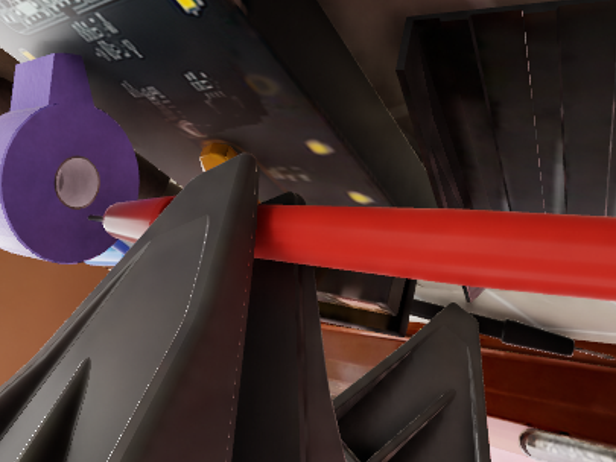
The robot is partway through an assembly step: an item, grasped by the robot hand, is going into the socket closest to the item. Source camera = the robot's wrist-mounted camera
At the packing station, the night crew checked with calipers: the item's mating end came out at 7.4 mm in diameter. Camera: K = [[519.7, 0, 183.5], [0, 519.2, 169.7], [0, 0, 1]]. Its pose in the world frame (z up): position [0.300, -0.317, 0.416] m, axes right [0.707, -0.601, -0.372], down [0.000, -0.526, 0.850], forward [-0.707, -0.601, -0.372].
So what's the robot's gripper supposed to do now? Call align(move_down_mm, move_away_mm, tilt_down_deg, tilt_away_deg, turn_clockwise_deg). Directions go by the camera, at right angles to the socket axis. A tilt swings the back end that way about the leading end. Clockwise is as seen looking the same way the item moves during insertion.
align(-7.9, -2.3, 1, 8, 0)
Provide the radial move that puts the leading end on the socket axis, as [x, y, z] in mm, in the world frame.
[0.0, 5.5, -6.1]
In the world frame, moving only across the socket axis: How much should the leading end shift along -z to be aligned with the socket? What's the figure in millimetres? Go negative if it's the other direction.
6.1
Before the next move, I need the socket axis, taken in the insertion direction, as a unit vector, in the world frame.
[-1.00, 0.00, 0.00]
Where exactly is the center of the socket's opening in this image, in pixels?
(77, 182)
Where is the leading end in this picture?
(87, 217)
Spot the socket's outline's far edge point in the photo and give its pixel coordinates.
(98, 184)
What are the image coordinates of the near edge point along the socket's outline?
(56, 180)
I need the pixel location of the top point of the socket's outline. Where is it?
(80, 158)
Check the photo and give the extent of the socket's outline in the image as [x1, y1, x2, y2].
[56, 157, 98, 207]
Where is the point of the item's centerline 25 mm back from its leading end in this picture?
(146, 222)
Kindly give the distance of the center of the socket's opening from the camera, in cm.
12.2 cm
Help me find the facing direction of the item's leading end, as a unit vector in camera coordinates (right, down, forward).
[-0.60, 0.04, 0.80]
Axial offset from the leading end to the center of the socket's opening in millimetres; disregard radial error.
1.8 mm
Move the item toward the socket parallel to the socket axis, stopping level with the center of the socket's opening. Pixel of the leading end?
(83, 217)
